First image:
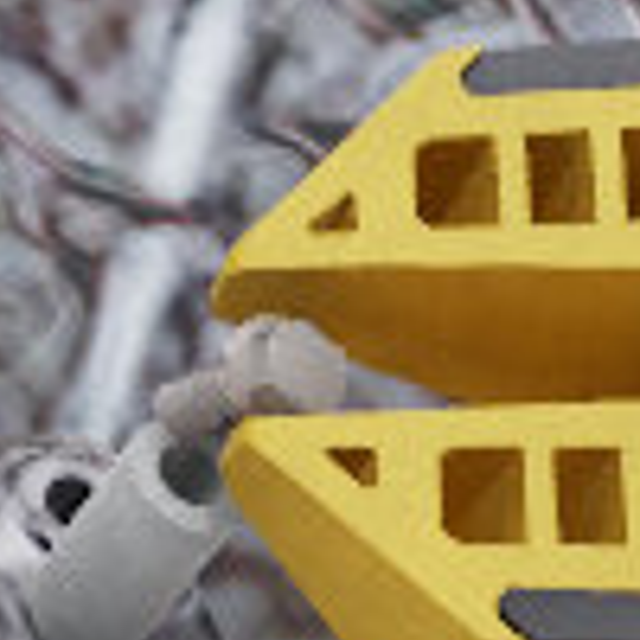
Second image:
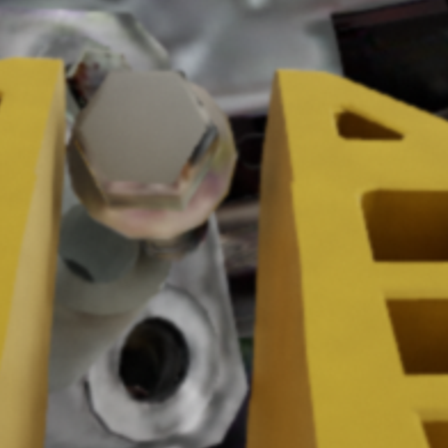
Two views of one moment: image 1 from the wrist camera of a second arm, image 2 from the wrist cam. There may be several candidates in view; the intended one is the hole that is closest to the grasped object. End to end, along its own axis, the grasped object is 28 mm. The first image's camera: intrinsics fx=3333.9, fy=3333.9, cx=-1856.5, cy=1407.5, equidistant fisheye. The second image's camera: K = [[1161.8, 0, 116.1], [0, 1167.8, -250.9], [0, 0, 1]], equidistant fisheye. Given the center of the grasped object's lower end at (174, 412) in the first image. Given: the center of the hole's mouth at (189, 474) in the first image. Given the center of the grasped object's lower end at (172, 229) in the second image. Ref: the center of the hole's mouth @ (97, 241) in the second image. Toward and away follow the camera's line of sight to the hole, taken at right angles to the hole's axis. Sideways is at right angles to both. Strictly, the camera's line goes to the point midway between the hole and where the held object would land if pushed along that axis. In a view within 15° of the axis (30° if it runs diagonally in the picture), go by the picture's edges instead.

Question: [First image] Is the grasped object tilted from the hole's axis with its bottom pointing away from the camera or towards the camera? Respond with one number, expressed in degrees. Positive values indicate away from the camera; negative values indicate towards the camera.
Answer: 12
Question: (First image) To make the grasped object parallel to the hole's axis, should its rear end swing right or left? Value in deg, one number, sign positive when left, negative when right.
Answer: 18
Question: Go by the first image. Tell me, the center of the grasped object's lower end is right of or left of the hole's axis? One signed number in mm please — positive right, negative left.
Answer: -5.5
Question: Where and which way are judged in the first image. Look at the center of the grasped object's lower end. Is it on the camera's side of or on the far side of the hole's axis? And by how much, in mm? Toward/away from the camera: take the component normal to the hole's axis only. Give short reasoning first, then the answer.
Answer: The first image: bottom at (174, 412), hole at (189, 474)
The second image: bottom at (172, 229), hole at (97, 241)
Let g be the gap along the axis, d the offset away from the first image's camera, and s the offset to the right in the first image
s ≈ -5.5 mm
In the first image it looks 4.5 mm out along the axis: 0.68 g + 0.73 d + 0.01 s = 4.5
In the second image it looks 5.4 mm across the axis (right is positive): 0.98 d - 0.19 s = 5.4
Solving: g = 1.9 mm, d = 4.4 mm
=> Far side, 4.4 mm
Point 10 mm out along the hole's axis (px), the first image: (225, 427)
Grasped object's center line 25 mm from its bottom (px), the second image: (149, 143)
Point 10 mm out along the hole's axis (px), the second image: (123, 202)
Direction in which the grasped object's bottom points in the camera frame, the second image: [0.12, 0.63, 0.77]
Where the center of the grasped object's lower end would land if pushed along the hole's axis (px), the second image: (167, 235)
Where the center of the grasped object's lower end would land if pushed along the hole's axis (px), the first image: (168, 421)
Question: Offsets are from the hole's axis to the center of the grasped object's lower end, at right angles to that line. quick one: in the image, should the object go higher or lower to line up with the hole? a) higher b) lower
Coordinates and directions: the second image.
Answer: b
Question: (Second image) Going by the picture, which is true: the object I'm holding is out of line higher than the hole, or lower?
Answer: higher
